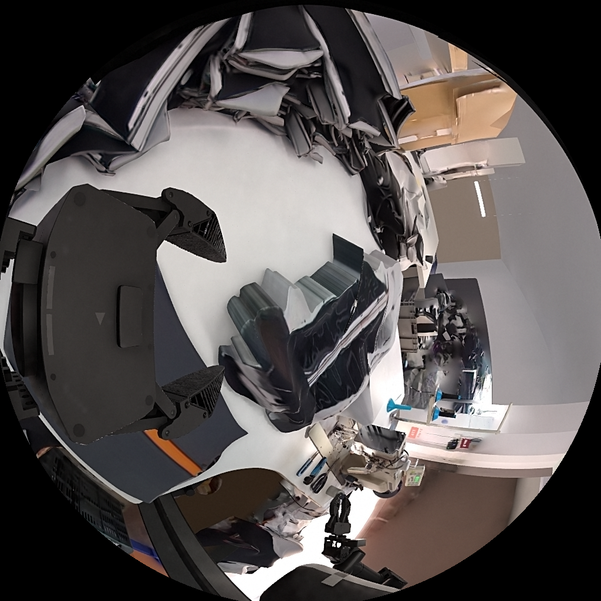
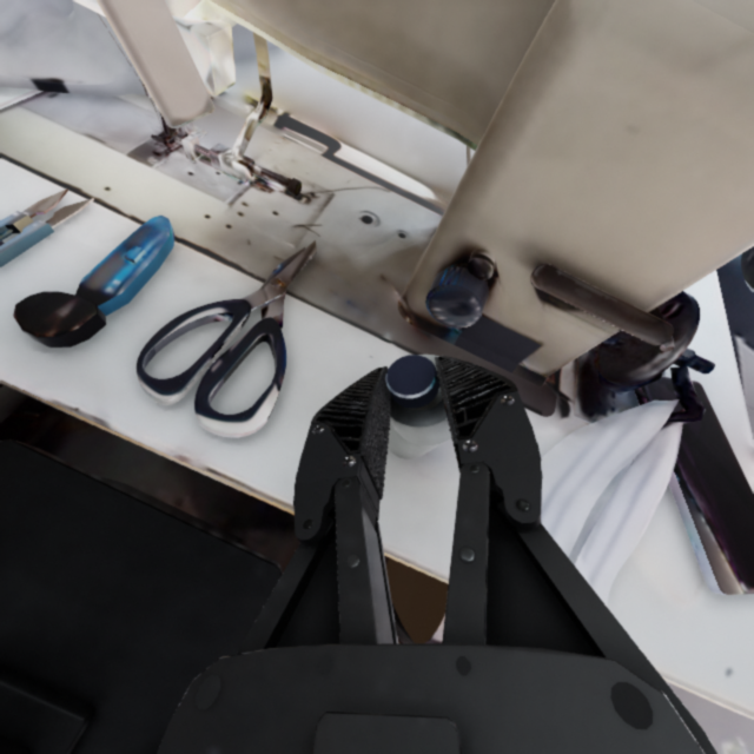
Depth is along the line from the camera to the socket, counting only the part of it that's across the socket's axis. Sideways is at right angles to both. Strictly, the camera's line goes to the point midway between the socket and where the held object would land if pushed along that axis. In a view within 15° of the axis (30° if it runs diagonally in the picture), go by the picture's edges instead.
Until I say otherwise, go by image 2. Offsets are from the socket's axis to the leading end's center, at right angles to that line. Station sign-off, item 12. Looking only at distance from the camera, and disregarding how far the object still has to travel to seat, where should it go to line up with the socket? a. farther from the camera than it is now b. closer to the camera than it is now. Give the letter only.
a
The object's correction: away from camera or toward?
Away from the camera.
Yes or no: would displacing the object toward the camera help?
No
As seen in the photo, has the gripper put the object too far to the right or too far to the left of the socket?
It has put it too far to the left.
